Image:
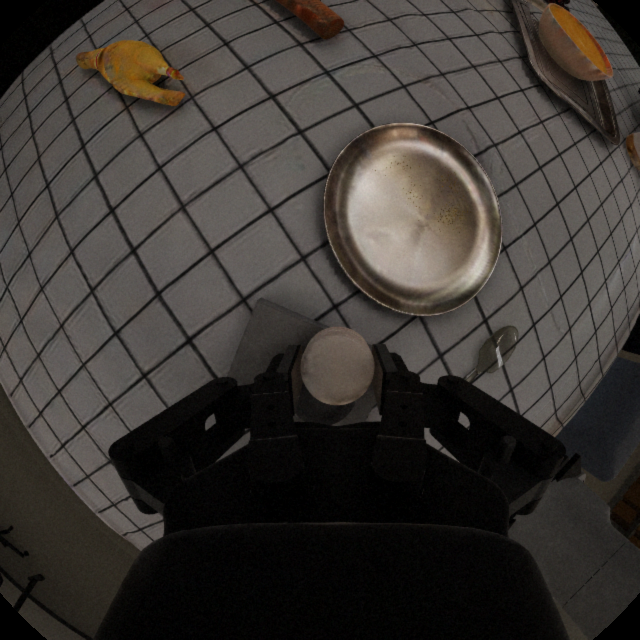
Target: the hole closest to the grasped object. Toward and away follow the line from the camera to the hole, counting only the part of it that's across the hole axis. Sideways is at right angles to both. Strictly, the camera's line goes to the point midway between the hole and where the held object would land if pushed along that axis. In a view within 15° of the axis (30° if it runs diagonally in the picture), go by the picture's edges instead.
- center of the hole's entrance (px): [323, 395]
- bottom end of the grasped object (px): [337, 360]
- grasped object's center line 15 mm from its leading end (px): [337, 368]
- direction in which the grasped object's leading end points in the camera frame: [0.06, -0.12, 0.99]
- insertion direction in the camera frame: [-0.10, -0.14, 0.98]
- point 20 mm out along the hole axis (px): [328, 409]
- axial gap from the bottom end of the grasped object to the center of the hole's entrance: 8 mm
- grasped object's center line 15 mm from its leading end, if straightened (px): [341, 369]
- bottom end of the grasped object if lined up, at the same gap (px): [325, 400]
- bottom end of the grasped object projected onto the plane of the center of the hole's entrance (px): [335, 357]

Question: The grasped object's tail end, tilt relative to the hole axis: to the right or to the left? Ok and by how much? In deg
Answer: 8 degrees left

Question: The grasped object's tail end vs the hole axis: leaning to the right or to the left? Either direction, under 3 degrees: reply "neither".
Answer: left

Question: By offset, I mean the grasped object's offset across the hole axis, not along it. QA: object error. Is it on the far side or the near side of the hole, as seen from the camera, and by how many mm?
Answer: Near side, 20 mm
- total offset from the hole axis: 25 mm
